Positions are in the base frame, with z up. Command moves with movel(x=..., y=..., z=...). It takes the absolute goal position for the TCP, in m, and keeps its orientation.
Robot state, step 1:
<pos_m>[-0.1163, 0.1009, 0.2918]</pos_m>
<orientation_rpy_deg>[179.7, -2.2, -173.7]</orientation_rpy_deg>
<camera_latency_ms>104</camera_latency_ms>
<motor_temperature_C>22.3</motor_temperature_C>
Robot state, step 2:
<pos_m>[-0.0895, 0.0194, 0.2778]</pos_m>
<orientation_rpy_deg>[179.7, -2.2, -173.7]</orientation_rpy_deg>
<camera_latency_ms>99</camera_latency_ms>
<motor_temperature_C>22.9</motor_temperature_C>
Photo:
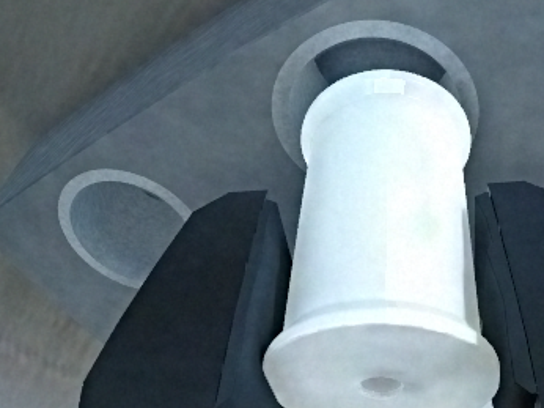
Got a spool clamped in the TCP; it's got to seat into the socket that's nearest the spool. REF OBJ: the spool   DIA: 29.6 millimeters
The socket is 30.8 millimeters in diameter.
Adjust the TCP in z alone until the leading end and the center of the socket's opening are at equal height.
movel(x=-0.0895, y=0.0194, z=0.2748)

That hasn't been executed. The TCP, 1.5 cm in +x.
movel(x=-0.0745, y=0.0194, z=0.2778)

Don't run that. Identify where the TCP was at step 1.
[-0.1163, 0.1009, 0.2918]
